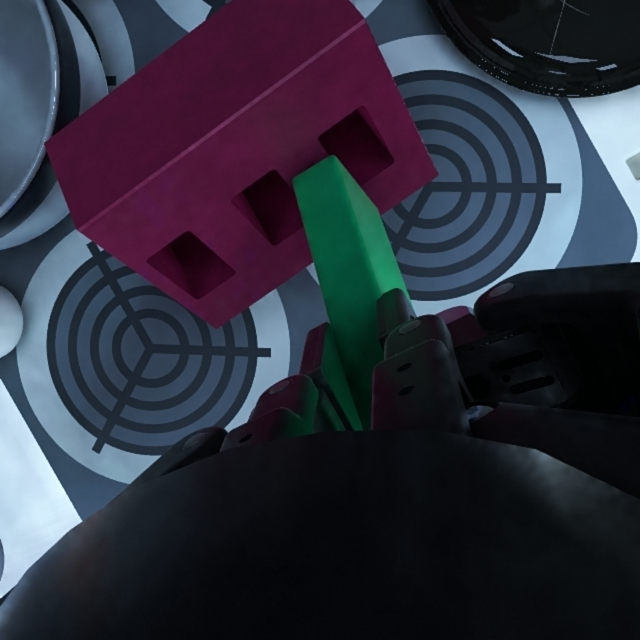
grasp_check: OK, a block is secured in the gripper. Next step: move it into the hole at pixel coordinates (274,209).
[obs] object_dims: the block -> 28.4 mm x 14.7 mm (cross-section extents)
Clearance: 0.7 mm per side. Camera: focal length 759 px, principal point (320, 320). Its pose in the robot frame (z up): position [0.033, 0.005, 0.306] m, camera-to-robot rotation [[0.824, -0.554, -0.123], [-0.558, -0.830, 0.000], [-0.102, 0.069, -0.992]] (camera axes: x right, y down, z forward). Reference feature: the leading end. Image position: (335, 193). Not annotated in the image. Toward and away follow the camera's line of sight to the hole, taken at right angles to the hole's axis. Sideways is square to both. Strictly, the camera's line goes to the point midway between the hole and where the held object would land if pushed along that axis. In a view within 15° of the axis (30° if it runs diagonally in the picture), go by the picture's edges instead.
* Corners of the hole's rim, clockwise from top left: (228, 200), (274, 167), (315, 218), (274, 247)
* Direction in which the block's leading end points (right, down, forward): [-0.20, -0.76, 0.61]
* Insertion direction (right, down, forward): [-0.42, -0.75, 0.51]
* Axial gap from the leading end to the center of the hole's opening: 6.3 mm
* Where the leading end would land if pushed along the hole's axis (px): (326, 179)
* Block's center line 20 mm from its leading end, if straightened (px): (366, 240)
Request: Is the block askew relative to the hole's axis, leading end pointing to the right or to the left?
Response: Right
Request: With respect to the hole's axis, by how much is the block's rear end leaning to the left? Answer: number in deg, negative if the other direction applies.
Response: 11
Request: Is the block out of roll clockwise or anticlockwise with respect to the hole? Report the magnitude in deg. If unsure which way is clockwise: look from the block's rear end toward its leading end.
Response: Anticlockwise, 5°
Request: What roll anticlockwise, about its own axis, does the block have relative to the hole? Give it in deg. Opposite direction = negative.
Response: 5
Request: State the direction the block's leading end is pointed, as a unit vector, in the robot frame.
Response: [0.19, 0.74, -0.64]
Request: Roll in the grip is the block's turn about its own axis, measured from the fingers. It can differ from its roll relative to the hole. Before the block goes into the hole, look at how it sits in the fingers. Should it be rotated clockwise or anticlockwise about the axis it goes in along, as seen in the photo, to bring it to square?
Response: It should be rotated clockwise.
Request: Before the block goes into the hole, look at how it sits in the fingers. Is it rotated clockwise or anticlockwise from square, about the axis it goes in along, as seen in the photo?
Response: It's rotated anticlockwise from square.
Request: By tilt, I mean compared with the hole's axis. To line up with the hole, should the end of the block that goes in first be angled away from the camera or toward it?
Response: toward
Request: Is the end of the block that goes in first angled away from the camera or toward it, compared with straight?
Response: away
